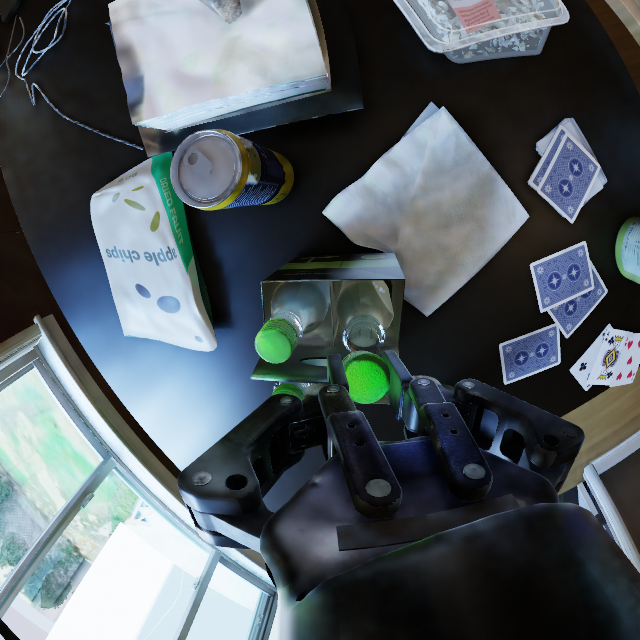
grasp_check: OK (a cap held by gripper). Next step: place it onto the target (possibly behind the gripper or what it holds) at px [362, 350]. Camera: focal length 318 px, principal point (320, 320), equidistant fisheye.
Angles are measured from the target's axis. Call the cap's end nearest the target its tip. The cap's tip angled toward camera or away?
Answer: away
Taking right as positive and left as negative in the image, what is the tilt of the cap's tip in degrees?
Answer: -10.6°
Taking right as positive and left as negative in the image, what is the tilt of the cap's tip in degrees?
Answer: -10.6°
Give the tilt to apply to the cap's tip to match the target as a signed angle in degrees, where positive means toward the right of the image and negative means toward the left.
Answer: +10.6°
